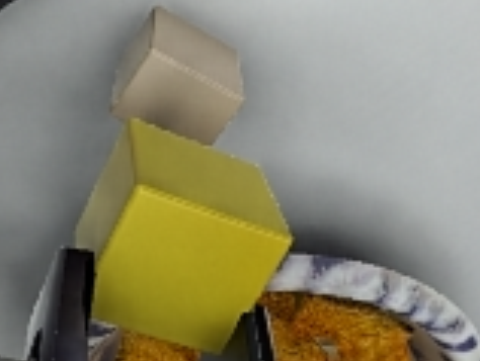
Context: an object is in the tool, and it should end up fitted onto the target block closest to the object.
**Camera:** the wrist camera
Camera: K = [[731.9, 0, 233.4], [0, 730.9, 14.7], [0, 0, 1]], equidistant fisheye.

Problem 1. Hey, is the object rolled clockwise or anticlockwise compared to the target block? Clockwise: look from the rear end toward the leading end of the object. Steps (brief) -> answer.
Across its leading end, its midline runs from (99, 174) to (230, 221)
Matched to the target block, that would run from (103, 168) to (227, 227)
So it's rolled about 6° anticlockwise
Answer: Anticlockwise
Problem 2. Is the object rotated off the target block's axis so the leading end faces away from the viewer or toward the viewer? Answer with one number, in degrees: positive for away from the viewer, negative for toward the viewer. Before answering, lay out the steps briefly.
Leading end at (166, 199)
20 mm back along its center line: (173, 252)
If it were straight, that would be at (160, 262)
The difference has a component of 10.4 px toward the viewer
At about 4.02 px/mm, that's 10.4 / 4.02 = 2.6 mm
Its rear end leans asin(2.6 / 20) = 7° that way, so its leading end points away from the viewer
Answer: 7
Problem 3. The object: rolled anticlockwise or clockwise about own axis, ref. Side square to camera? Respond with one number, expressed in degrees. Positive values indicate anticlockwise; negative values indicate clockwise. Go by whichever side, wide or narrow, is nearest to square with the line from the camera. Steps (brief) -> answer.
Across its leading end, its midline runs from (99, 174) to (230, 221)
Square to the camera, that would run from (95, 206) to (237, 190)
So it's rolled about 30° clockwise
Answer: -30
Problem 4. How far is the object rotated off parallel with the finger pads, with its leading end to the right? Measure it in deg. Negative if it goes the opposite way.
0
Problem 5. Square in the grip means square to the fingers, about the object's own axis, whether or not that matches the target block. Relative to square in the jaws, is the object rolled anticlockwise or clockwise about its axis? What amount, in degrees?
4 deg clockwise
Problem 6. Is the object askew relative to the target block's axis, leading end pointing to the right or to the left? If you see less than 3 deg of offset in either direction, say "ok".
Left
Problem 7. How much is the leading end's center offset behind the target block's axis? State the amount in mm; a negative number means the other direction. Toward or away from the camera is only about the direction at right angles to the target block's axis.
2.2
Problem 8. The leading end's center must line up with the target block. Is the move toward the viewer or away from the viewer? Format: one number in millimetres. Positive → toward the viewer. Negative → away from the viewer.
2.2
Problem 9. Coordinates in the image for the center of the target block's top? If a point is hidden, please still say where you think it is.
(176, 108)
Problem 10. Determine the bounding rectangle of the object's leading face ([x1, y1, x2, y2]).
[74, 114, 261, 273]
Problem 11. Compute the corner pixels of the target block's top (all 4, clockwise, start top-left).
(150, 47), (246, 101), (200, 164), (106, 115)
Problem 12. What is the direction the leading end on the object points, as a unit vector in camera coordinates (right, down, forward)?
[-0.14, -0.26, 0.95]
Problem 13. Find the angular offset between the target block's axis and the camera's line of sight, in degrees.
30
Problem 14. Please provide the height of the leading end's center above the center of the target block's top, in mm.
34.6
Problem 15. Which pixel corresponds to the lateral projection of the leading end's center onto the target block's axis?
(168, 190)
